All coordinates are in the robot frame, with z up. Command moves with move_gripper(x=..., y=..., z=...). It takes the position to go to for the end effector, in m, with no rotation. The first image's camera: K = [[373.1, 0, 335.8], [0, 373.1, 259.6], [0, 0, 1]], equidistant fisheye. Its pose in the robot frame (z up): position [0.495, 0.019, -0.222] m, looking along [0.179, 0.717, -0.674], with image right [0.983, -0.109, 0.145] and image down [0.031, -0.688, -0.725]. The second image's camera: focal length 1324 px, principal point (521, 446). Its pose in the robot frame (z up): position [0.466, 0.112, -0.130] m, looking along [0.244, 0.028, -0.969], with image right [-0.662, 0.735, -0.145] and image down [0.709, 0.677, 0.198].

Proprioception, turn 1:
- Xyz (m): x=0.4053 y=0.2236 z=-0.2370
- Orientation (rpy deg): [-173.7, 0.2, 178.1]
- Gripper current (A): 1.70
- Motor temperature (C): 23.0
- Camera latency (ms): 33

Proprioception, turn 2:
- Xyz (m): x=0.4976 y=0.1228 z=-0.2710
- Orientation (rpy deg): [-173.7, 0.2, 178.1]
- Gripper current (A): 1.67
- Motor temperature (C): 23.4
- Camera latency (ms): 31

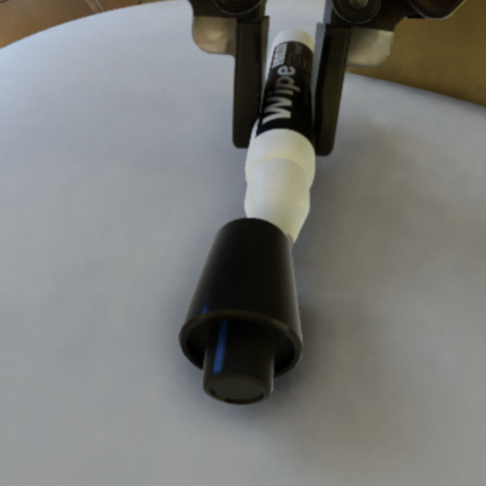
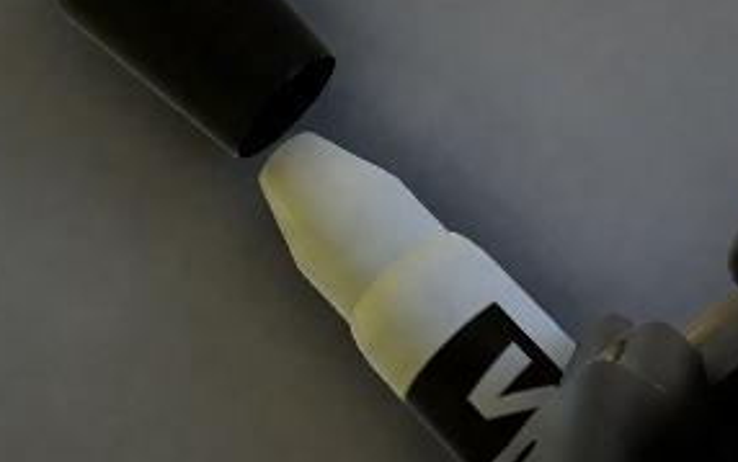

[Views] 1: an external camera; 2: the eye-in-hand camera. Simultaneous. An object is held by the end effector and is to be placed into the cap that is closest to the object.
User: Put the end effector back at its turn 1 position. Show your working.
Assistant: Now at x=0.4976 y=0.1228 z=-0.2710
Move by x=-0.0923 y=0.1008 z=0.0340
x: 0.4976 - 0.0923 = 0.4053
y: 0.1228 + 0.1008 = 0.2236
z: -0.2710 + 0.0340 = -0.2370
Final answer: move_gripper(x=0.4053, y=0.2236, z=-0.2370)

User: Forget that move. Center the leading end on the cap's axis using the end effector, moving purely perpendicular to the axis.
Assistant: move_gripper(x=0.4934, y=0.1230, z=-0.2701)
